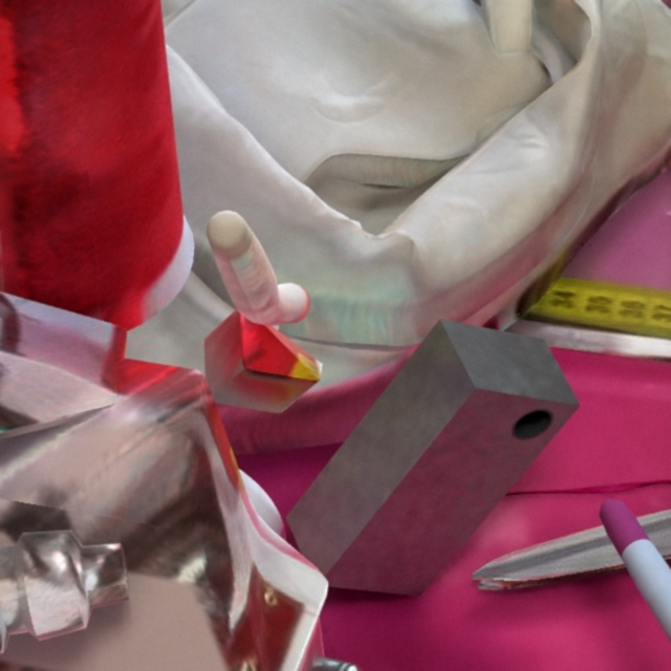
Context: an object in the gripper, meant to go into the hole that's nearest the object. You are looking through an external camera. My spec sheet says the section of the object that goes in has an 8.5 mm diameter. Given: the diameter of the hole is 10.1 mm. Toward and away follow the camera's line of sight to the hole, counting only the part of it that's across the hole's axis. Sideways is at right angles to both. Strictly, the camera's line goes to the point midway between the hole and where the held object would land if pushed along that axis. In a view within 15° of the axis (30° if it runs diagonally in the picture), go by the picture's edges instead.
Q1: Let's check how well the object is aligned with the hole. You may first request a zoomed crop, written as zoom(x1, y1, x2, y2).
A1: zoom(381, 381, 671, 671)
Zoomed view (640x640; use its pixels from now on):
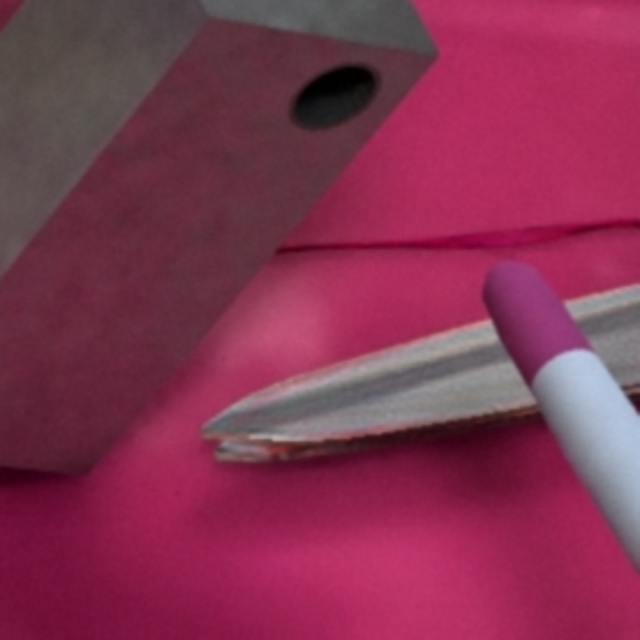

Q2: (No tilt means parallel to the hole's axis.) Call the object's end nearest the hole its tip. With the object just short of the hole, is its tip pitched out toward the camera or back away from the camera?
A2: Back away from the camera

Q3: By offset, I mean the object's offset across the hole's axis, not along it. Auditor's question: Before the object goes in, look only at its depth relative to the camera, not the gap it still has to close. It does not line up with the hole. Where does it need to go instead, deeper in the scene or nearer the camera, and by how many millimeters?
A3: Nearer the camera, 8.1 mm

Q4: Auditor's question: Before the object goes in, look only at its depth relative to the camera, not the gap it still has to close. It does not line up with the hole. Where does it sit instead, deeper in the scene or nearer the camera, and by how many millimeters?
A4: Deeper in the scene, 8.1 mm

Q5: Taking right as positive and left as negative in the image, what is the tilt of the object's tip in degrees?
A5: -2.7°

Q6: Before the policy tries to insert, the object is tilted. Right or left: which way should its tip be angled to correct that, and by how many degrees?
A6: Right, 2.7 degrees

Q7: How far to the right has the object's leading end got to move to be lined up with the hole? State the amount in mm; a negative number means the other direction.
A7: -7.2

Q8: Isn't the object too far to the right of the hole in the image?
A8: Yes

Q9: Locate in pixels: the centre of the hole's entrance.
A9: [334, 96]

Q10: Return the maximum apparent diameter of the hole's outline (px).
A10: 89 px

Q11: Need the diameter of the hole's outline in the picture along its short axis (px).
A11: 50 px

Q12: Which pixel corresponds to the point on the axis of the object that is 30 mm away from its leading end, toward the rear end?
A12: [617, 459]

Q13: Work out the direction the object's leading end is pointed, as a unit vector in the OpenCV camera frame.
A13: [-0.34, -0.63, 0.70]

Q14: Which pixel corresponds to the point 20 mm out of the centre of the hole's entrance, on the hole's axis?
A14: [403, 227]

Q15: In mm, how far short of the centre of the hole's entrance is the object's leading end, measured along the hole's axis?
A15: 26.4 mm

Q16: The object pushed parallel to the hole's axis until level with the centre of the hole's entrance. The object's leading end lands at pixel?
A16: [409, 101]

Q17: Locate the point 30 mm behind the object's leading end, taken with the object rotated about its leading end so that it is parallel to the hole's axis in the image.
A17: [612, 480]

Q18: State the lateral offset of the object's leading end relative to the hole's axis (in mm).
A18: 10.8 mm
